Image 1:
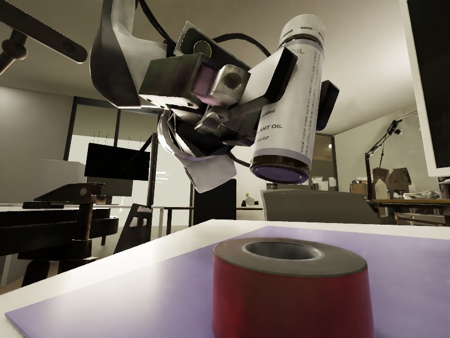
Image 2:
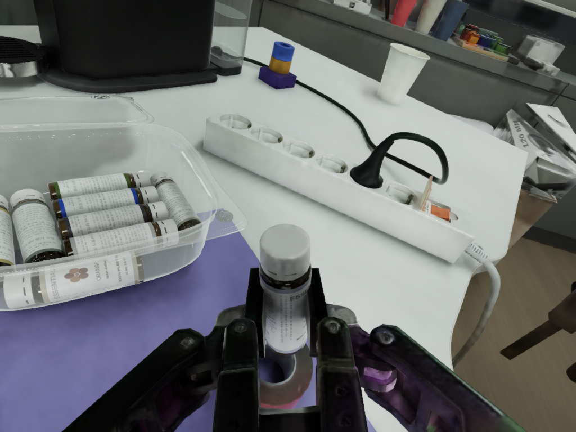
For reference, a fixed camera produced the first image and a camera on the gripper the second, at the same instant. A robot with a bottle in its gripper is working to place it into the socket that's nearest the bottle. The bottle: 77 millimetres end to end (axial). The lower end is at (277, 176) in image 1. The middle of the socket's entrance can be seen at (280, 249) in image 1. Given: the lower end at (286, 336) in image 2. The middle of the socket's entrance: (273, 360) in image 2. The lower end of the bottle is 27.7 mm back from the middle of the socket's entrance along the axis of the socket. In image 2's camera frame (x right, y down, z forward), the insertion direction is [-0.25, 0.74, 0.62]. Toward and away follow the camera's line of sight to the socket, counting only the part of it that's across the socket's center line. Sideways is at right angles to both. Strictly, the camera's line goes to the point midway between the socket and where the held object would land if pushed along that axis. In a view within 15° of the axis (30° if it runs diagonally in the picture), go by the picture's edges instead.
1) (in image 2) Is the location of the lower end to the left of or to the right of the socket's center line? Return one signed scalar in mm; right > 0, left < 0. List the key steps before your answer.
Lower end at (286, 336), socket at (273, 360)
Gap along the axis ≈ 27.7 mm
Pushed straight in, it lands at (274, 359)
Its miss has a component of 0.7 px right
Scale that way ≈ 1.65 px/mm
Offset = 0.7 / 1.65 = 0.4 mm
Answer: 0.4
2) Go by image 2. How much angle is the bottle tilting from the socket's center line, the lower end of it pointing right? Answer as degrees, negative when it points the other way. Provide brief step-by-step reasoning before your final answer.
Lower end at (286, 336)
50 mm back along its center line: (285, 280)
If it were straight, that would be at (313, 282)
The difference has a component of 25.1 px left
At about 2.15 px/mm, that's 25.1 / 2.15 = 11.7 mm
Its back end leans asin(11.7 / 50) = 14° that way, so its lower end points right
Answer: 14
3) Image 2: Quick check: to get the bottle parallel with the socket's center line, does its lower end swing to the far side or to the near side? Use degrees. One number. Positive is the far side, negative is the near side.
-6
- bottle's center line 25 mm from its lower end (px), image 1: (286, 122)
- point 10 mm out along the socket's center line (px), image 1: (279, 221)
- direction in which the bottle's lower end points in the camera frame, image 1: [-0.24, 0.93, -0.28]
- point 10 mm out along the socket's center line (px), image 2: (277, 352)
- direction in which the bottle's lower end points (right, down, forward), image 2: [0.00, 0.76, 0.65]
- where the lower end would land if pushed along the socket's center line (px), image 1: (279, 249)
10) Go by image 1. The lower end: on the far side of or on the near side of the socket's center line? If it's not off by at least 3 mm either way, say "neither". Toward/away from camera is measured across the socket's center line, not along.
neither
